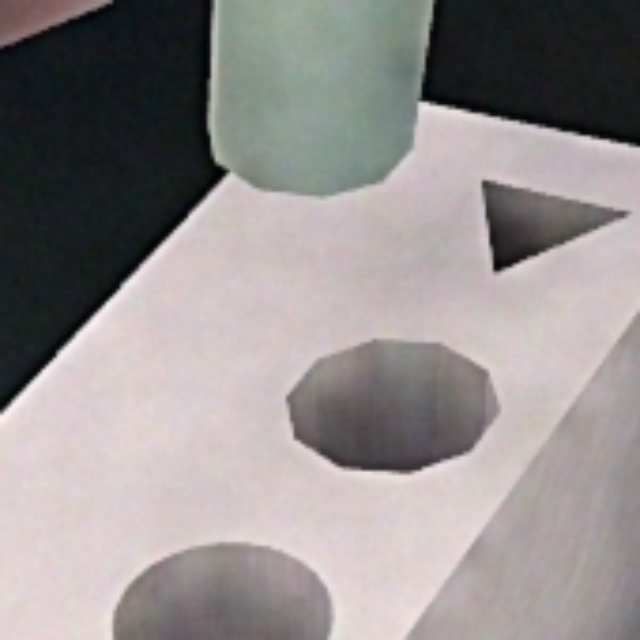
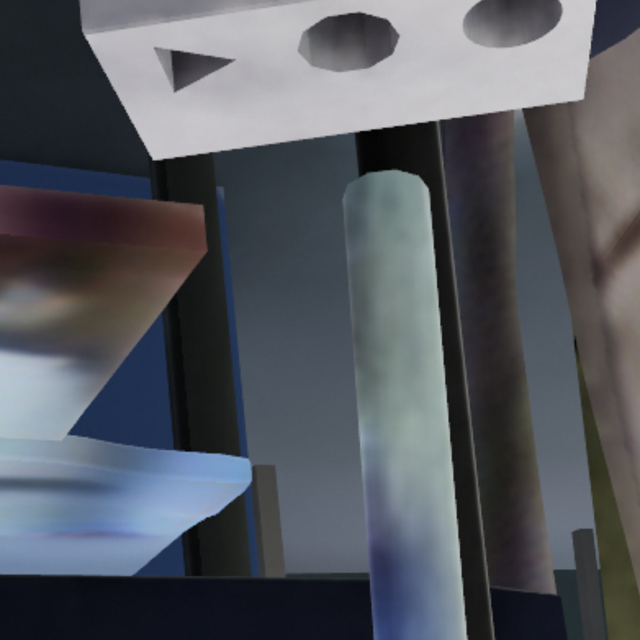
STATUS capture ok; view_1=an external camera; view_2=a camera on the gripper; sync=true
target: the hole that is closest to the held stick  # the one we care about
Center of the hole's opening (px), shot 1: (391, 404)
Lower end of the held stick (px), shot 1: (309, 136)
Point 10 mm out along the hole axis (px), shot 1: (394, 284)
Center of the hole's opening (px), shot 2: (348, 43)
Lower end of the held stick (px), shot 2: (385, 194)
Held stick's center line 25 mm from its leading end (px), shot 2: (397, 350)
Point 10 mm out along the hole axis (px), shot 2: (355, 108)
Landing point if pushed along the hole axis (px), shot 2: (371, 58)
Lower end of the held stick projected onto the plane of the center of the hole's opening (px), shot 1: (313, 411)

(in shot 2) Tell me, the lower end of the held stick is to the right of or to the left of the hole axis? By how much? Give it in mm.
Right, 3 mm

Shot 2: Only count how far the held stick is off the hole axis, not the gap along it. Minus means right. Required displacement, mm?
3 mm

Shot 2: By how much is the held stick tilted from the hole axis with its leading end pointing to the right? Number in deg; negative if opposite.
1

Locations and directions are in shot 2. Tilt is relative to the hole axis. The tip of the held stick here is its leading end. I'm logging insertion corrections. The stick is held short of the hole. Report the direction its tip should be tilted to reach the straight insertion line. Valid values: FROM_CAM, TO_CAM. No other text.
TO_CAM

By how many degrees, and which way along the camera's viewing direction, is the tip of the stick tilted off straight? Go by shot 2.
6° away from the camera

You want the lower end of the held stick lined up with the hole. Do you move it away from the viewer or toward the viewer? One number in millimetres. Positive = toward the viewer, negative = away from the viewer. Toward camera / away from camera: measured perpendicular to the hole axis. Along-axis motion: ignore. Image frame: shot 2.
5
